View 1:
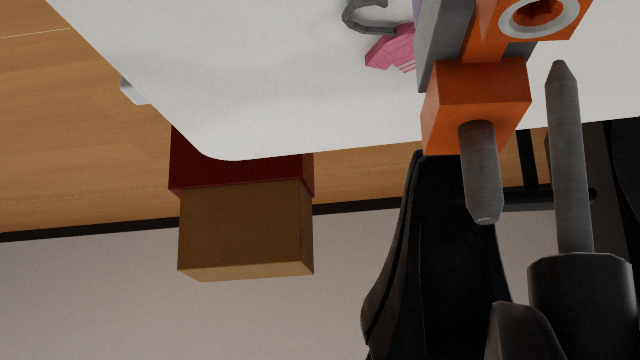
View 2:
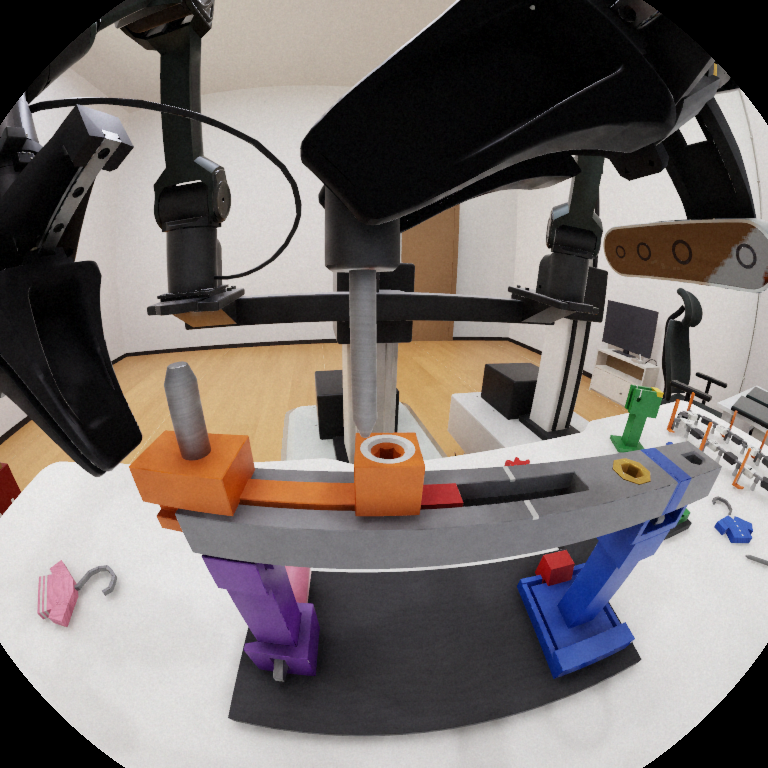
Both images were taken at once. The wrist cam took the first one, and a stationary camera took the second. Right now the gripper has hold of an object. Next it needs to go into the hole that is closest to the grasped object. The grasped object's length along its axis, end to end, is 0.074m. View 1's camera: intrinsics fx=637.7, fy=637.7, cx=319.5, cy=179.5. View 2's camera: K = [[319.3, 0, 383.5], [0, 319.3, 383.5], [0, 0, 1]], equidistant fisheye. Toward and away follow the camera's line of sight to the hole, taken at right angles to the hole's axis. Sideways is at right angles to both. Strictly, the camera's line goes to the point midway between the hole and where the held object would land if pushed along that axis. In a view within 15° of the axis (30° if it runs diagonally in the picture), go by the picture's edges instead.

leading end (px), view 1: (558, 61)
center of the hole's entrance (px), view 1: (538, 16)
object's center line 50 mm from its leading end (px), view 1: (582, 318)
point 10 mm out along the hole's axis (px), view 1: (546, 62)
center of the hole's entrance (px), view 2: (387, 448)
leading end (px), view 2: (365, 436)
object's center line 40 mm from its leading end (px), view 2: (362, 270)
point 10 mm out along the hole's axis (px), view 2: (389, 415)
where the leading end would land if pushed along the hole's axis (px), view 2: (365, 457)
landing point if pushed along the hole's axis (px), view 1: (553, 33)
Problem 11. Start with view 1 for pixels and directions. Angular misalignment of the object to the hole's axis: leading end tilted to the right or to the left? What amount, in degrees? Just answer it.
right, 4°
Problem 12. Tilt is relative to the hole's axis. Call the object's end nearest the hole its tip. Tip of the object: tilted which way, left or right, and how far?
4° to the right
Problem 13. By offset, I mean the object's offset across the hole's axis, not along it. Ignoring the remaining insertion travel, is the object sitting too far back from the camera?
Yes.
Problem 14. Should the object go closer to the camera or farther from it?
Closer
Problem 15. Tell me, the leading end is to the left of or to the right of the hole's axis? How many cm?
right, 0.22 cm
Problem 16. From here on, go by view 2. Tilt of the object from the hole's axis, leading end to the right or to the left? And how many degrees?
right, 2°
